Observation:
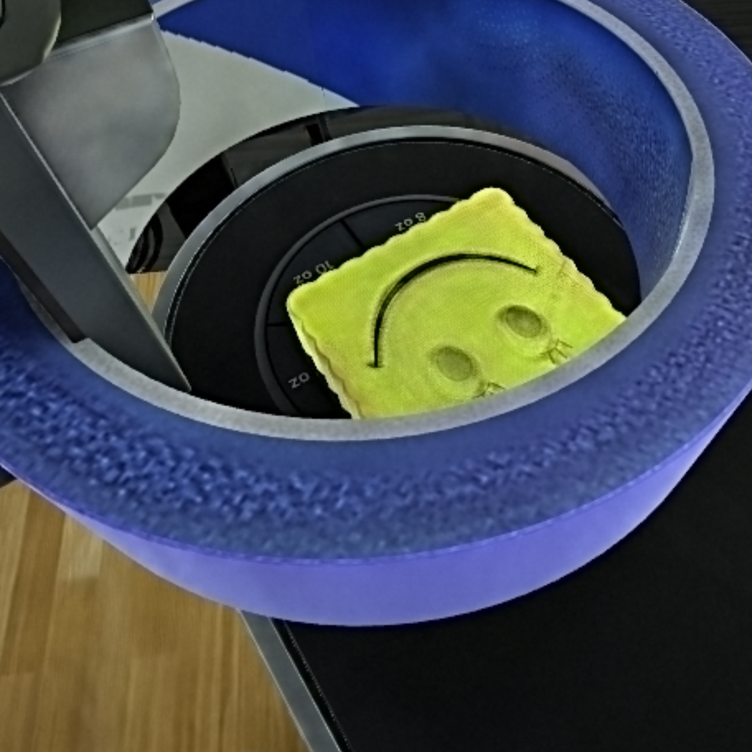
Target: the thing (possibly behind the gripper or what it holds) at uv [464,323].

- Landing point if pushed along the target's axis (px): (395, 344)
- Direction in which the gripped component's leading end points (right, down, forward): [-0.01, 0.51, 0.86]
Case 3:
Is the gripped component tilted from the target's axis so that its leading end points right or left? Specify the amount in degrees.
Left, 1°
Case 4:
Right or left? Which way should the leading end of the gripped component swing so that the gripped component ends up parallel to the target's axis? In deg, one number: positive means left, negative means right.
-1
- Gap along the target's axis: 22 mm
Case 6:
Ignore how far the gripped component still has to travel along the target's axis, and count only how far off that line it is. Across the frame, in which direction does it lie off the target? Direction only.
left
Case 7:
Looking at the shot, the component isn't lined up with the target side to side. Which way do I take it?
Right
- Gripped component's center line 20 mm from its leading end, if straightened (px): (365, 169)
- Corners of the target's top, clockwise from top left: (275, 295), (497, 178), (663, 352), (422, 511)
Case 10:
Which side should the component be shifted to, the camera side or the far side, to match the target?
The far side, 3 mm.
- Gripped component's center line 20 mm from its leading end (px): (368, 161)
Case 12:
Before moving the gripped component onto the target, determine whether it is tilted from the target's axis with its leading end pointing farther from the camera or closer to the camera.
Closer
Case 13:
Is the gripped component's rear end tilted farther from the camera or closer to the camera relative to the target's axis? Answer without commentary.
Farther
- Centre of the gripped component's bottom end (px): (382, 269)
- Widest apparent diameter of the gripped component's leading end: 711 px
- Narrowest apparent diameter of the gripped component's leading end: 560 px
